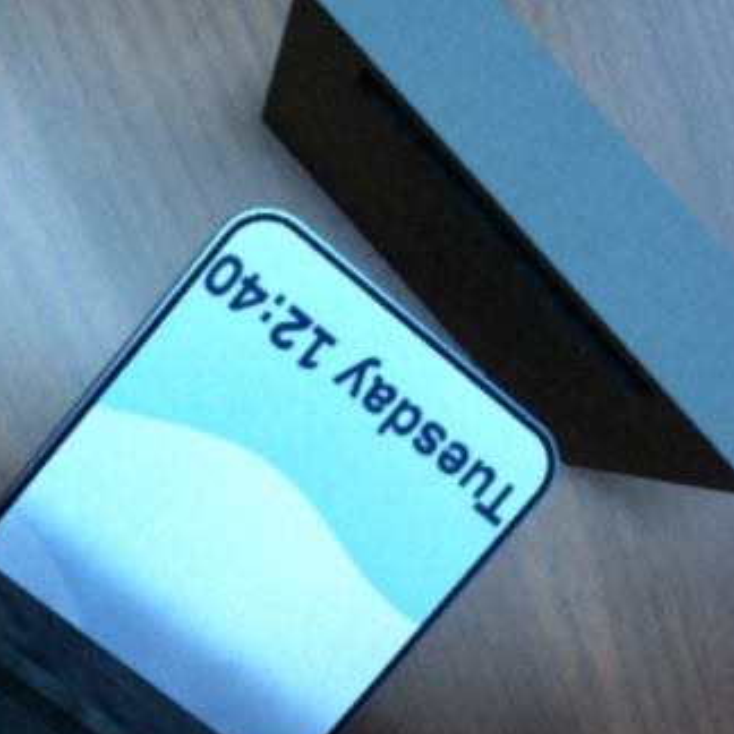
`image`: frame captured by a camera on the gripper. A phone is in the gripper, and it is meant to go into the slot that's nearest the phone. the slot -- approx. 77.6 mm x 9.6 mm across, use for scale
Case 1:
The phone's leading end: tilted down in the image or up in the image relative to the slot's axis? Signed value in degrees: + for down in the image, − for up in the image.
-9
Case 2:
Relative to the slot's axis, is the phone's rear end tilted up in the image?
no
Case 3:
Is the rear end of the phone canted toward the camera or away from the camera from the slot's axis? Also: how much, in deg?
away, 7°
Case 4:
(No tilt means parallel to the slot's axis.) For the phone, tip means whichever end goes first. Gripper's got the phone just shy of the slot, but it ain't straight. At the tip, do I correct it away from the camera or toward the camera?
Away
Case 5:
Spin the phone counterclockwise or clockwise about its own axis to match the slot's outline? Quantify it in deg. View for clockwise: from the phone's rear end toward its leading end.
counterclockwise, 9°
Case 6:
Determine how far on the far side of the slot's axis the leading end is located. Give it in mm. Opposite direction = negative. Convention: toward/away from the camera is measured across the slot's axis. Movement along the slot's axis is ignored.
0
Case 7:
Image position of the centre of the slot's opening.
(500, 234)
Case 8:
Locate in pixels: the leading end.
(418, 322)
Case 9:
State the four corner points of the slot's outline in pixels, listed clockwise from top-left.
(363, 65), (659, 398), (633, 398), (353, 83)
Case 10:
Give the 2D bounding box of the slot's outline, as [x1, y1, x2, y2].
[353, 65, 659, 398]
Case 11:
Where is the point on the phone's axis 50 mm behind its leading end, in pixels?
(239, 534)
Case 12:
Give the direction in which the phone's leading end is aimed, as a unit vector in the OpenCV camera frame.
[0.64, -0.77, -0.06]
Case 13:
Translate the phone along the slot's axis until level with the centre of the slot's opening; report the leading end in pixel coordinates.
(509, 242)
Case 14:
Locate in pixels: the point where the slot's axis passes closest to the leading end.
(409, 313)
